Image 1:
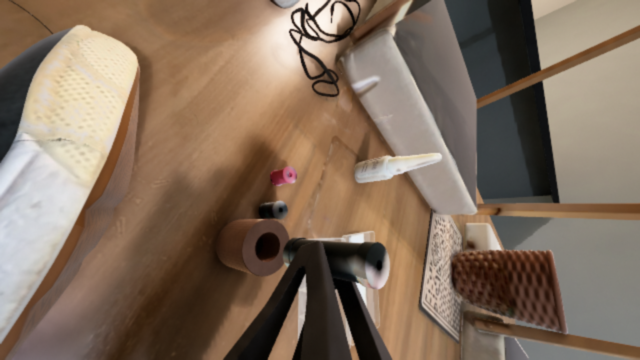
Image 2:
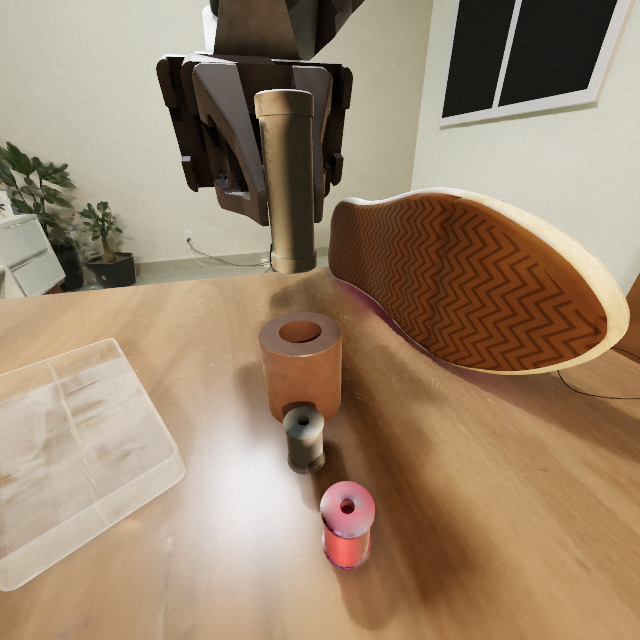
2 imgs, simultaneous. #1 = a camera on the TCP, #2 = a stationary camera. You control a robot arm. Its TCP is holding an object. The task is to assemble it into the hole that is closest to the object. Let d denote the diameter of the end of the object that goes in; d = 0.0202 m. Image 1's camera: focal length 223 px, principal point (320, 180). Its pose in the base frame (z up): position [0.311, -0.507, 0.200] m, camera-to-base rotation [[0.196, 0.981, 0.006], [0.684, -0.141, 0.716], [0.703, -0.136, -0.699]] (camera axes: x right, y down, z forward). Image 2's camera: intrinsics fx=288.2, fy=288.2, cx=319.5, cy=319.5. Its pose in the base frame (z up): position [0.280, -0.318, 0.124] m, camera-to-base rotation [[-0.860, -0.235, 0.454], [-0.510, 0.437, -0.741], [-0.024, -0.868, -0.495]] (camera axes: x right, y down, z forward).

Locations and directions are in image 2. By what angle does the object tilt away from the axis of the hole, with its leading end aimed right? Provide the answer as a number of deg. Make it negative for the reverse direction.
0
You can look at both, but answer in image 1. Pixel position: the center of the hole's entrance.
(268, 246)
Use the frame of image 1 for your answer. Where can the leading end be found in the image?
(295, 253)
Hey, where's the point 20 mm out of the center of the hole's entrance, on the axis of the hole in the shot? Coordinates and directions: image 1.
(283, 249)
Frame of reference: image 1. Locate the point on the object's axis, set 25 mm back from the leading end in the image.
(322, 257)
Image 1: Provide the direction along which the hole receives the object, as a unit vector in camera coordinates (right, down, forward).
[-0.70, 0.14, 0.70]
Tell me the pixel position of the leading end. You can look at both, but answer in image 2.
(294, 266)
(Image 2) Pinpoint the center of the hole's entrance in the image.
(300, 331)
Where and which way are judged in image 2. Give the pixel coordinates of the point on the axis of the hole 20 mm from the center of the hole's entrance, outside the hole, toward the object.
(297, 295)
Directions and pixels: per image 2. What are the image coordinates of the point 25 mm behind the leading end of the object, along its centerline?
(291, 208)
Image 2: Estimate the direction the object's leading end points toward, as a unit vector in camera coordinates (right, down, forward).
[0.02, 0.87, 0.50]
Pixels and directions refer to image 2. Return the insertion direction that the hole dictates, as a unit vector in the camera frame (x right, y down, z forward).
[0.02, 0.87, 0.50]
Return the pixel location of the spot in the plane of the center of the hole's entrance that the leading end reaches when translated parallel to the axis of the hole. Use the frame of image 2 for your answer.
(299, 329)
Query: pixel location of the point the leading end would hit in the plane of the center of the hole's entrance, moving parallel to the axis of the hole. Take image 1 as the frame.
(267, 249)
